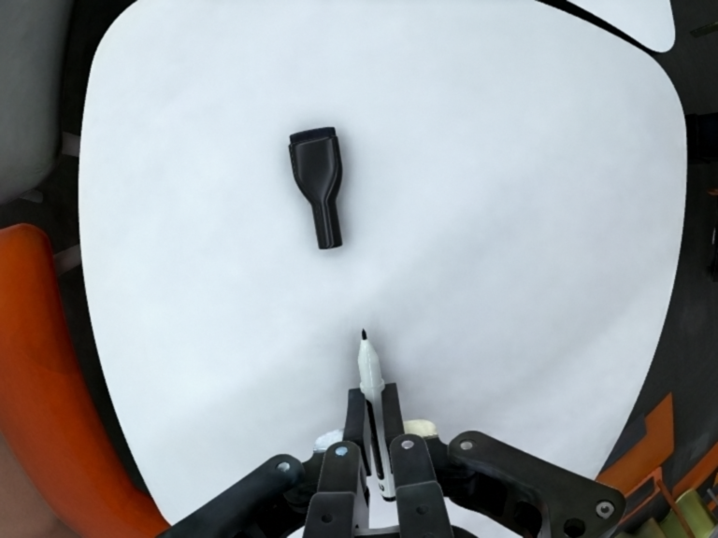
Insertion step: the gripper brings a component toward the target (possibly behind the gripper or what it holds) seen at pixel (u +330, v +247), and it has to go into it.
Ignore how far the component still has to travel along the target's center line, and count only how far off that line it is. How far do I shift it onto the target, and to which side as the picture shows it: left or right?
7 mm to the left

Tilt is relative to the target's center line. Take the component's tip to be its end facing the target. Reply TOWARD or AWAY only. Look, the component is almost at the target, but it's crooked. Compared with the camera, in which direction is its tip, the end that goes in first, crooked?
AWAY

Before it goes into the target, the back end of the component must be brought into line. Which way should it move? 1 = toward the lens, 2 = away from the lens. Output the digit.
2
